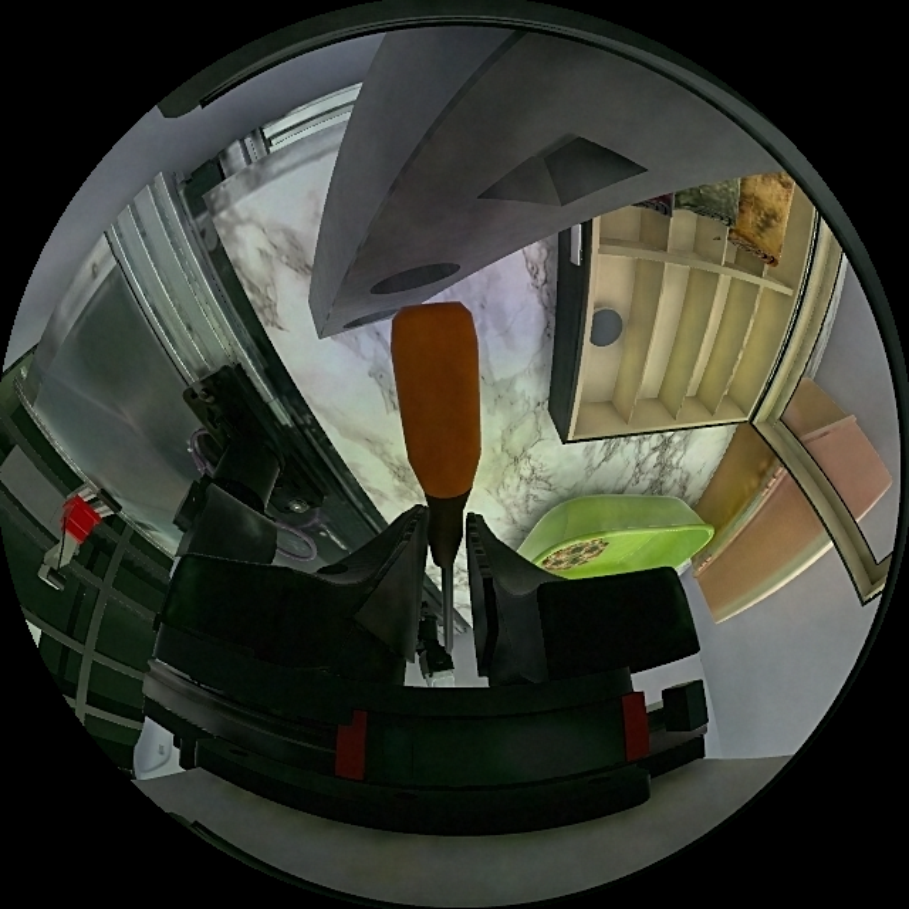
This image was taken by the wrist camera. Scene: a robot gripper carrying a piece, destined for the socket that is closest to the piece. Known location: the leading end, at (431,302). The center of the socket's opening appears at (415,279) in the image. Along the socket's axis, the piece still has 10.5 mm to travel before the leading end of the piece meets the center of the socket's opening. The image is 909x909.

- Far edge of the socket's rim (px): (418,287)
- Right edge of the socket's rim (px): (460,267)
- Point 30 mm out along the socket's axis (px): (438,362)
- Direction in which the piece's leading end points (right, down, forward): [-0.04, -0.89, -0.46]
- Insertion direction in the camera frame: [-0.26, -0.90, -0.34]
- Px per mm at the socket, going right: 3.0
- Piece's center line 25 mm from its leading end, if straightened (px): (452,378)
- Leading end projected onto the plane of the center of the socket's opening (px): (422,271)
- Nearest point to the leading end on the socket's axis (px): (423,308)
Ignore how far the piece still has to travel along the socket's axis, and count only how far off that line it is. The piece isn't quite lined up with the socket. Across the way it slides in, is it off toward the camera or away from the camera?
toward
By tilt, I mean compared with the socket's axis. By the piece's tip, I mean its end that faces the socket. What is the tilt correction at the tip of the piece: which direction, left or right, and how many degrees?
Left, 12°
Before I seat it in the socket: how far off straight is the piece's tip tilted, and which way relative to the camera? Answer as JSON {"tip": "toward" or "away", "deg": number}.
{"tip": "toward", "deg": 8}
